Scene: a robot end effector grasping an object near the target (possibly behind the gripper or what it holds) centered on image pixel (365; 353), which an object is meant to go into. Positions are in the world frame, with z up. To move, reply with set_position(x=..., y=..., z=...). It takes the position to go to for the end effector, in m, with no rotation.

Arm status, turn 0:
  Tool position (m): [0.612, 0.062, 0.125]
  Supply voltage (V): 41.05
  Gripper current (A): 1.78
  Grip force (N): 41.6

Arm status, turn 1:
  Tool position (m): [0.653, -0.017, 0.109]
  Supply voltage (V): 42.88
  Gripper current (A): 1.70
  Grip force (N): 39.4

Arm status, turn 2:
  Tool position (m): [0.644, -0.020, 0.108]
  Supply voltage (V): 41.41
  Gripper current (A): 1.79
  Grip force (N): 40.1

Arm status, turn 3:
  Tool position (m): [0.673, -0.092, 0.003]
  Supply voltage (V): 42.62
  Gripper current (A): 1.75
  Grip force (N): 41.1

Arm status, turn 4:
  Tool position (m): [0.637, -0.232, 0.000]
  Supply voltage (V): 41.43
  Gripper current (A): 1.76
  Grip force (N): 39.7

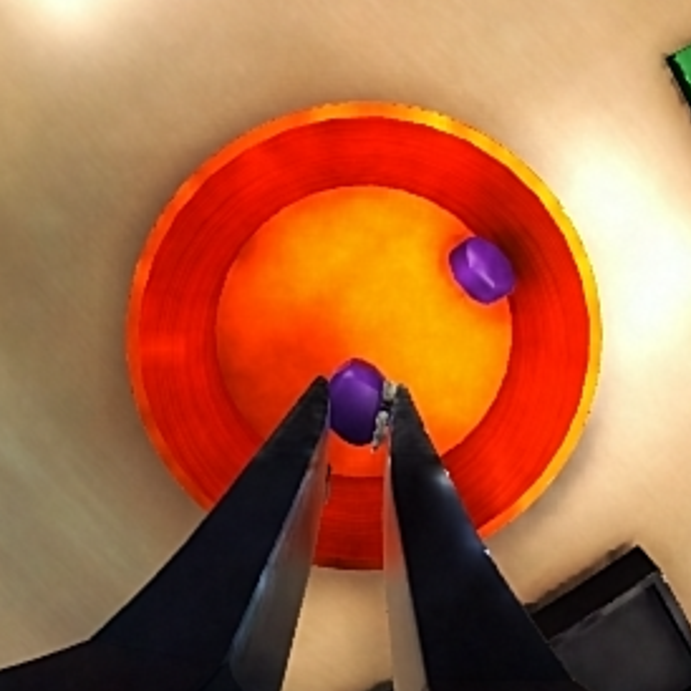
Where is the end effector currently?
[0.637, -0.232, 0.000]
